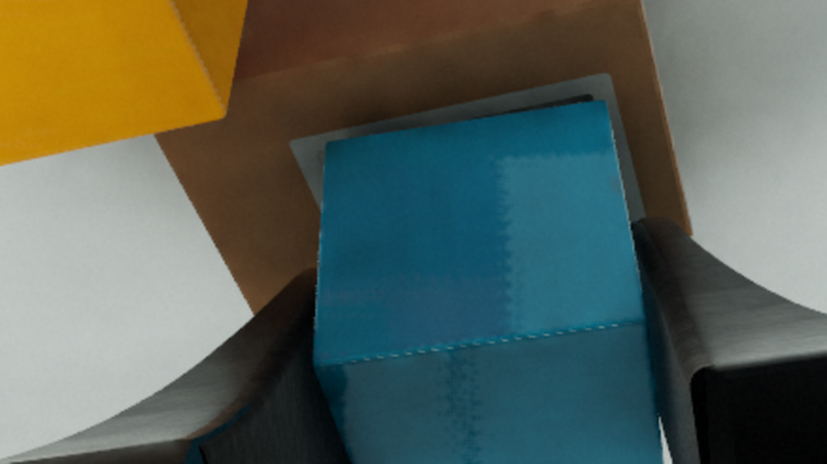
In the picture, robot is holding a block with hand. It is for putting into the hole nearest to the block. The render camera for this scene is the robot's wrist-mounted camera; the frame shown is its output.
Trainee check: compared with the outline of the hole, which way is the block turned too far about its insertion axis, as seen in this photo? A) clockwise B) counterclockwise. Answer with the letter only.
A
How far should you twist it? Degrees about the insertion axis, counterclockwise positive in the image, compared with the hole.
+5
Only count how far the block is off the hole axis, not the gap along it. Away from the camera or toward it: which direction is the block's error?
Toward the camera.
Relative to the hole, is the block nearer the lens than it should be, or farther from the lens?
Nearer
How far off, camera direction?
3.5 mm too close to the camera.
